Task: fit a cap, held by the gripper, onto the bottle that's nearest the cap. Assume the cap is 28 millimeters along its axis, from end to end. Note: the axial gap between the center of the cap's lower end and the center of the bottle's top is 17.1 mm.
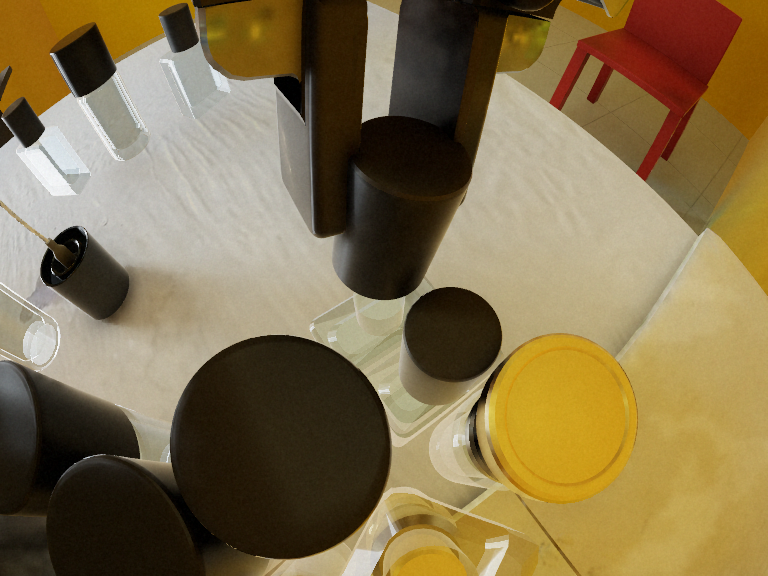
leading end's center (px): [379, 258]
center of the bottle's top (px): [379, 295]
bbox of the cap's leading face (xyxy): [331, 221, 425, 300]
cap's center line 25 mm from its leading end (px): [408, 162]
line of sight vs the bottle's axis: 26°
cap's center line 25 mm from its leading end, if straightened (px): [377, 169]
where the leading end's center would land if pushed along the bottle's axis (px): [380, 295]
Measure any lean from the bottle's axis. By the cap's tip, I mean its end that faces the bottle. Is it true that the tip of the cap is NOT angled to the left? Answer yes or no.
no
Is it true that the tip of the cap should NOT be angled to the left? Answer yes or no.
yes
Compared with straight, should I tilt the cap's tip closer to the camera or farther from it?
Farther from the camera.
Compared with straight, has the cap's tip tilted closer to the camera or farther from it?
Closer to the camera.
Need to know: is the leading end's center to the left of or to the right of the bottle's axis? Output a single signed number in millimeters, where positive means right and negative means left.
0
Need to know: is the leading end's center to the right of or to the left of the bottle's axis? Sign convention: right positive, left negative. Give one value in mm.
0
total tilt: 11°
